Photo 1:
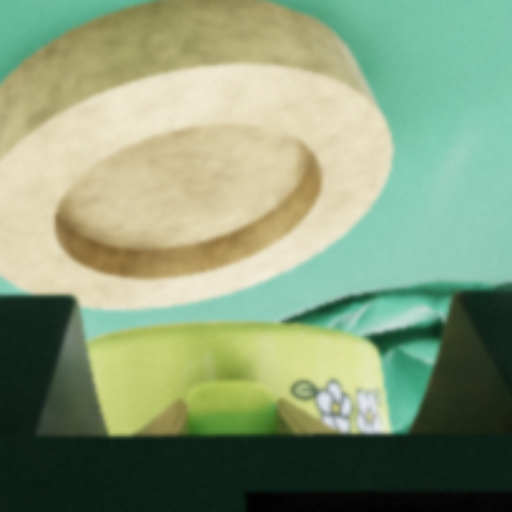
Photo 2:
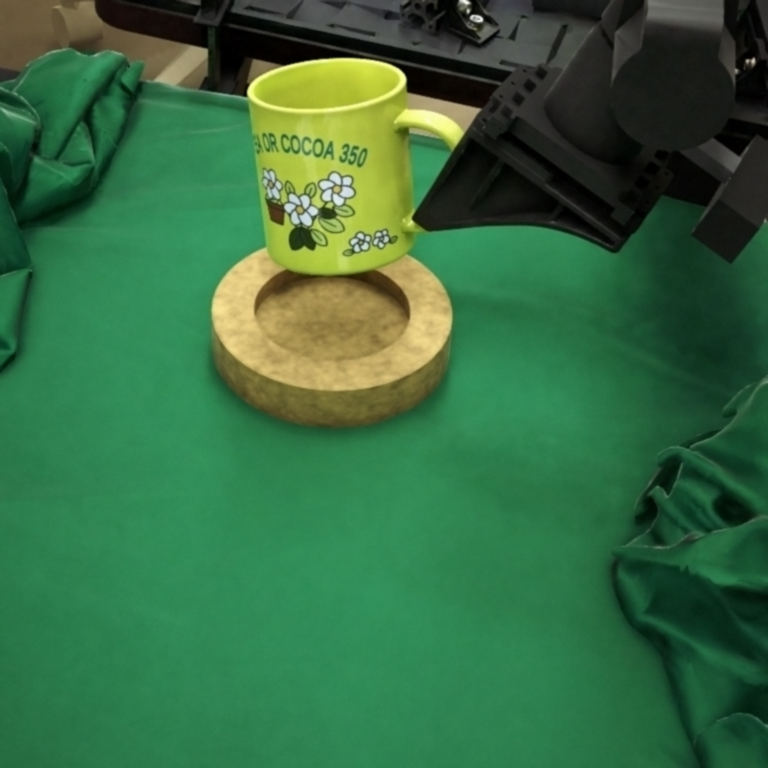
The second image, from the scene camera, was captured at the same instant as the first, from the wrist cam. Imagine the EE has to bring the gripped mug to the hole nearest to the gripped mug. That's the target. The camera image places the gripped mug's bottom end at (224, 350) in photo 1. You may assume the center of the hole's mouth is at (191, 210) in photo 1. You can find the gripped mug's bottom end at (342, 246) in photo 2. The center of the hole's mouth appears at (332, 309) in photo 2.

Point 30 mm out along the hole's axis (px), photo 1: (211, 297)
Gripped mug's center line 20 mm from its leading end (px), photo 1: (227, 433)
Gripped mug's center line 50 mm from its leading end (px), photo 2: (334, 162)
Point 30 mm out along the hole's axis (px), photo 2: (333, 268)
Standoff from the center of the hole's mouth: 47.3 mm
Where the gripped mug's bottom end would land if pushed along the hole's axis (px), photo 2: (339, 311)
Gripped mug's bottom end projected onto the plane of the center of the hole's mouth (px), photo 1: (190, 203)

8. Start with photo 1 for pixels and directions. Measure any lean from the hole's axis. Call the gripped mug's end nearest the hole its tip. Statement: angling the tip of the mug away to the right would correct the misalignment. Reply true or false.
false

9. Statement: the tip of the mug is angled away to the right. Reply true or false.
true

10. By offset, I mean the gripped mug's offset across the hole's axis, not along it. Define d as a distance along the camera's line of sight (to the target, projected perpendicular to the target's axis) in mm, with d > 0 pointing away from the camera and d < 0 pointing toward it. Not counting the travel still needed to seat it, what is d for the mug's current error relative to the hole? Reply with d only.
-4.4

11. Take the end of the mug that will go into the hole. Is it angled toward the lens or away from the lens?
Toward the lens

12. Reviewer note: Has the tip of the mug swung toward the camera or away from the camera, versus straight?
The tip has swung 10.9° toward the camera.
